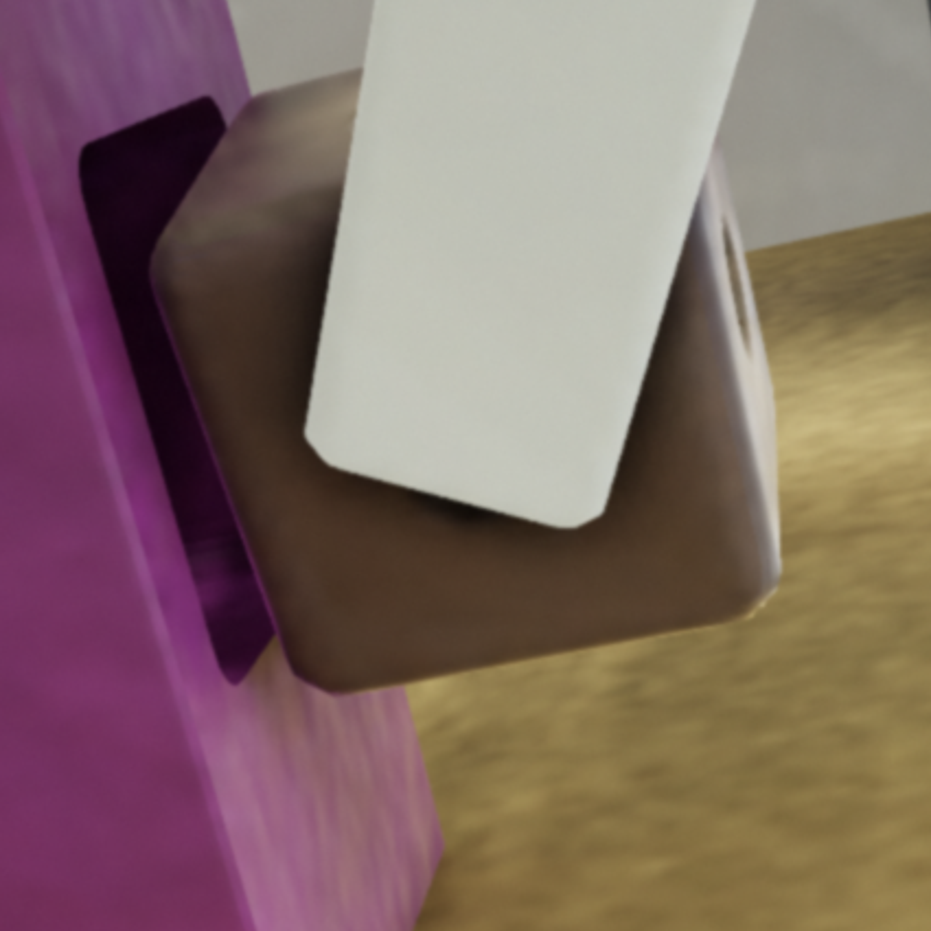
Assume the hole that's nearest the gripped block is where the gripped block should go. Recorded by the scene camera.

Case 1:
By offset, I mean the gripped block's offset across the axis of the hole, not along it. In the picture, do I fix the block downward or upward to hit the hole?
Fix it upward in the picture.

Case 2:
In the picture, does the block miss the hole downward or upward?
It misses downward in the picture.
